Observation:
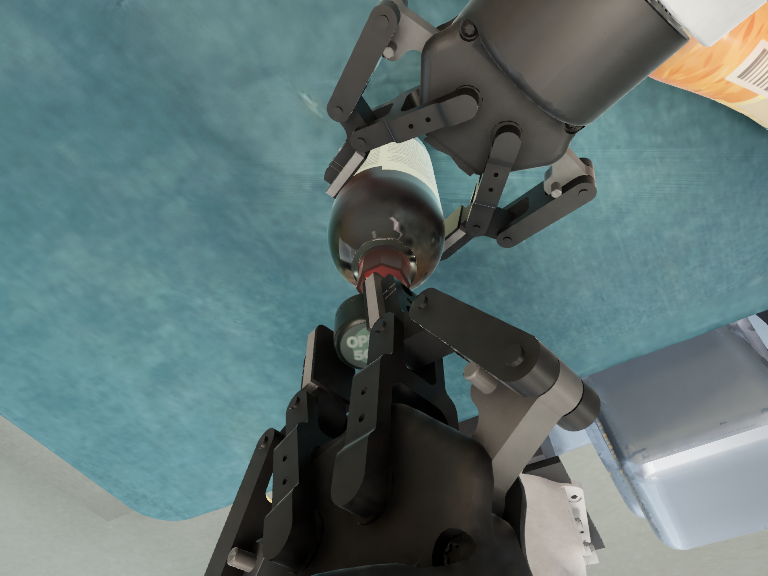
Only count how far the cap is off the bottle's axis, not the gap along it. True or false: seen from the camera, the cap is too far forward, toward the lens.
False

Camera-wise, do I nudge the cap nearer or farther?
nearer

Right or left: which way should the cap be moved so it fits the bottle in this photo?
right

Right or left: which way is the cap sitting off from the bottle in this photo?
left

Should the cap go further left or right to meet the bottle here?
right

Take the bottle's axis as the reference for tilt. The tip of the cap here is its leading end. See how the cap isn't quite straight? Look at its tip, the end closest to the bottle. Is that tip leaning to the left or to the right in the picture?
Left

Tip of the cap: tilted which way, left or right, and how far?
6° to the left
